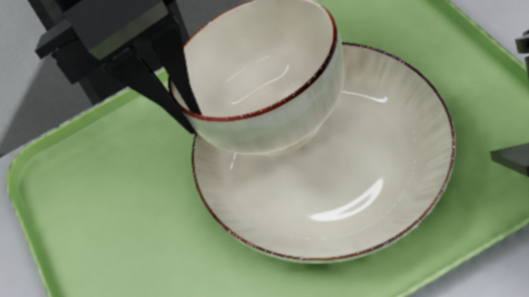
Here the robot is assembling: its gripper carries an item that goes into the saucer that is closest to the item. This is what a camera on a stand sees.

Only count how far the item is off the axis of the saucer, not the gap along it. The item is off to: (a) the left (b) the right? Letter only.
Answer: a
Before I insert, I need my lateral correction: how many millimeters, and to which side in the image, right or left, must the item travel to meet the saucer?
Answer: 21.4 mm, right
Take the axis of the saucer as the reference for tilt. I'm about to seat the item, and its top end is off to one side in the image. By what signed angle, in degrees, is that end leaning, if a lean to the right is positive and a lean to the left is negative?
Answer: -9°
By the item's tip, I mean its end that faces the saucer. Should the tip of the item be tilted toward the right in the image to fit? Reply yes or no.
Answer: no
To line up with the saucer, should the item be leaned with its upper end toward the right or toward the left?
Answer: Its upper end should be leaned toward the right.
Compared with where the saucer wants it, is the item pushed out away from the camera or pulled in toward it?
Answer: Pushed out
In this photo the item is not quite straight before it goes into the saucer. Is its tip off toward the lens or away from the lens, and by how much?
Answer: Toward the lens, 11°
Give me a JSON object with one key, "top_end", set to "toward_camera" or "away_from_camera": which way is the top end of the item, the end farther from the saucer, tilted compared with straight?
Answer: {"top_end": "away_from_camera"}
